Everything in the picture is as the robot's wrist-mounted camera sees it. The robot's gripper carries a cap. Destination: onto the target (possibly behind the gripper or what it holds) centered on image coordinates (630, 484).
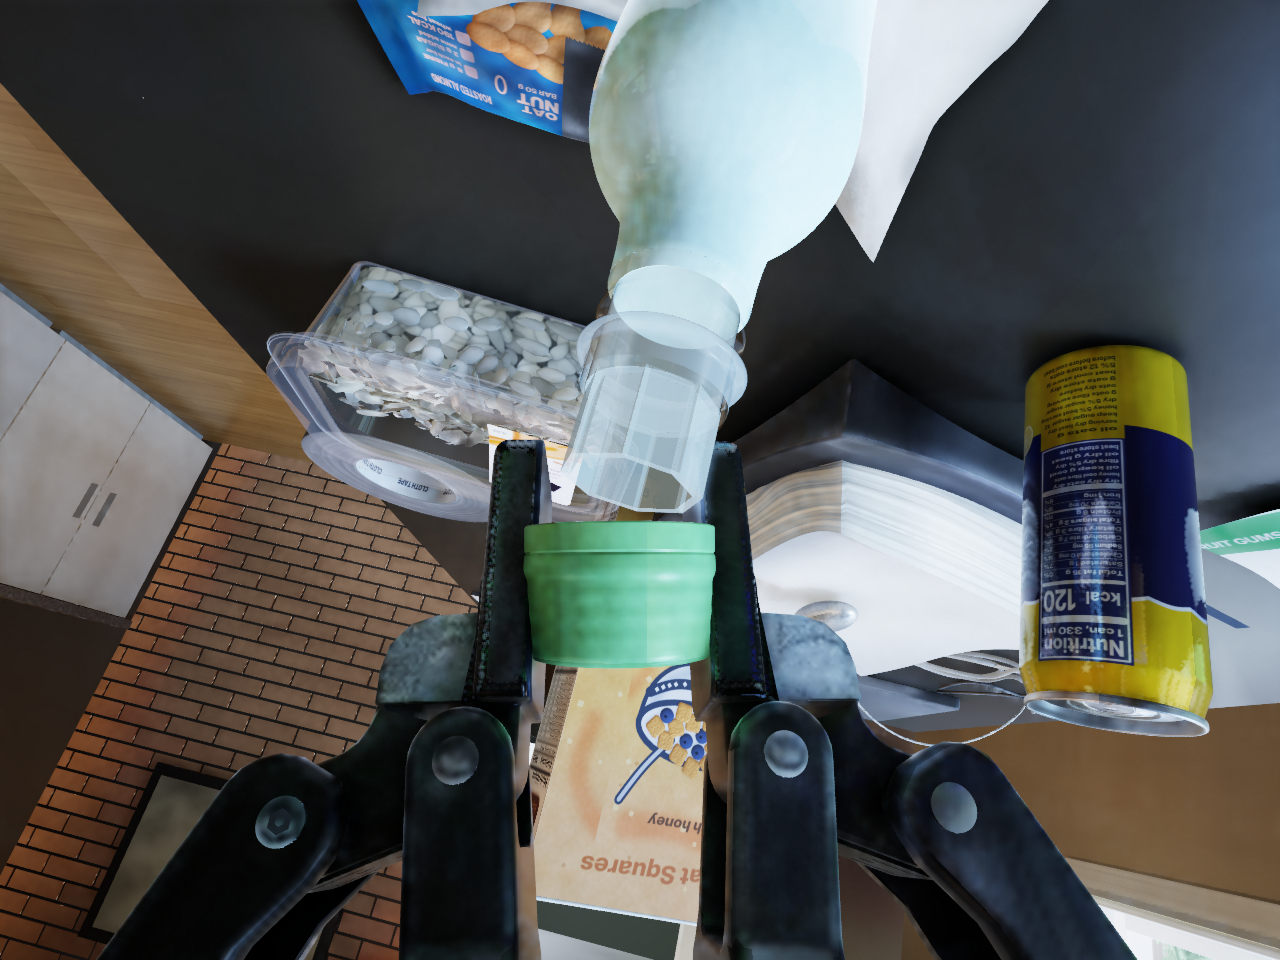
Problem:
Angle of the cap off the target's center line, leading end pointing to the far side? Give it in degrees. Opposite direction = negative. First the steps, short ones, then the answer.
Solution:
If it were straight, the cap would be seen about 72° from end-on
It's seen about 87° from end-on
Its tail end leans 87 - 72 = 15° to the far side, so its leading end points to the near side
So: -15
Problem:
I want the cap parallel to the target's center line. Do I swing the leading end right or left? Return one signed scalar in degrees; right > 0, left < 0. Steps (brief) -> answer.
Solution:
Leading end at [619, 526]
10 mm back along its center line: [620, 600]
If it were straight, that would be at [601, 596]
The difference has a component of 19.1 px right
At about 7.47 px/mm, that's 19.1 / 7.47 = 2.6 mm
Its tail end leans asin(2.6 / 10) = 15° that way, so its leading end points left
So: 15
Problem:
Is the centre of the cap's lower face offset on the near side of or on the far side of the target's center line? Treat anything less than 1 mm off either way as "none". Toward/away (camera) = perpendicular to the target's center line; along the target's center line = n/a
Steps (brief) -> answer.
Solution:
Leading end at [619, 526], target at [630, 484]
Gap along the axis ≈ 6.6 mm
Pushed straight on, it lands at [631, 483]
Its miss has a component of 1.5 px to the near side
Scale that way ≈ 2.58 px/mm
Offset = 1.5 / 2.58 = 0.6 mm
So: none
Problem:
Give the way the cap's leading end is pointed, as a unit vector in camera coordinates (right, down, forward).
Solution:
[-0.01, -0.99, 0.13]
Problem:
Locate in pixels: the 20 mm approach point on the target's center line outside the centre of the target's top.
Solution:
[594, 622]
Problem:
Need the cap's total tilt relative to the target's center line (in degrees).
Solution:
20°
